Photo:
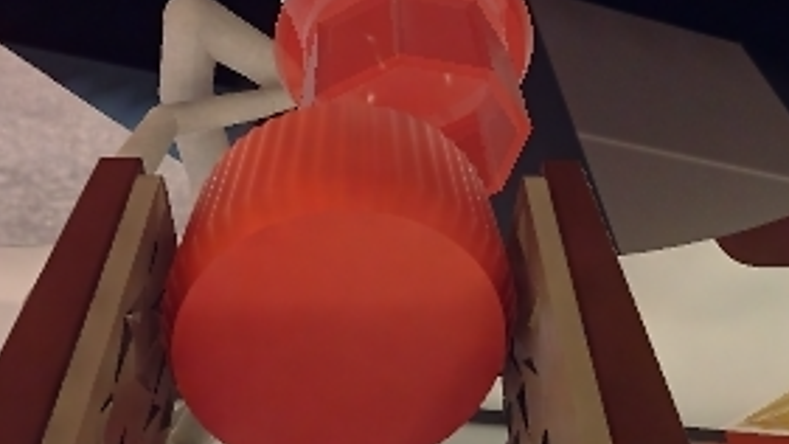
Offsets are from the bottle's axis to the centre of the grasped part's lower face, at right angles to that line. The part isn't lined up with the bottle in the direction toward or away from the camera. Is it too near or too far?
Too far
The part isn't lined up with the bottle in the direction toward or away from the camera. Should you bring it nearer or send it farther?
Nearer
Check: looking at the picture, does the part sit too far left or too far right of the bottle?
Too far left
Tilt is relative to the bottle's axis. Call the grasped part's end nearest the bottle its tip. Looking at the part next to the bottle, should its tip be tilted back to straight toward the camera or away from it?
Its tip should be tilted back toward the camera.
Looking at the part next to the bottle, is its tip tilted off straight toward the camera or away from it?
Its tip is tilted off away from the camera.
